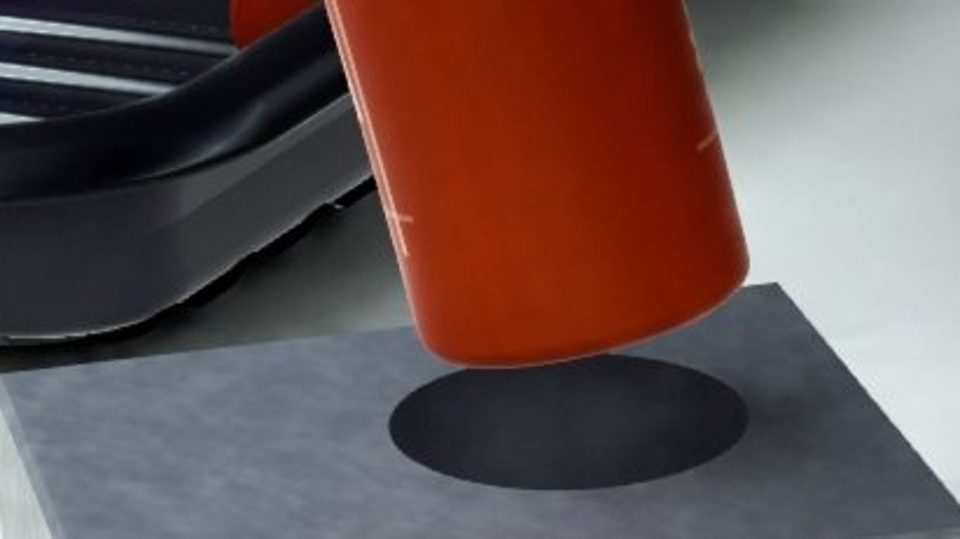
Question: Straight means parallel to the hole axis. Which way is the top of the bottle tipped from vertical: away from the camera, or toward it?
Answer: away
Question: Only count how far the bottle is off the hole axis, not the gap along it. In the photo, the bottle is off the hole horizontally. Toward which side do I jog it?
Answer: The left side
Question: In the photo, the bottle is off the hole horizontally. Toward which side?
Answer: The right side
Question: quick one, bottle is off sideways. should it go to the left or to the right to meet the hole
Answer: to the left
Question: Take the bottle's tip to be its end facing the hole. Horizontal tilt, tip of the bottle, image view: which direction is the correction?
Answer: Left
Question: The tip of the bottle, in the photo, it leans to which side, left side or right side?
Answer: right
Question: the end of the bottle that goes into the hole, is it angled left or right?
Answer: right
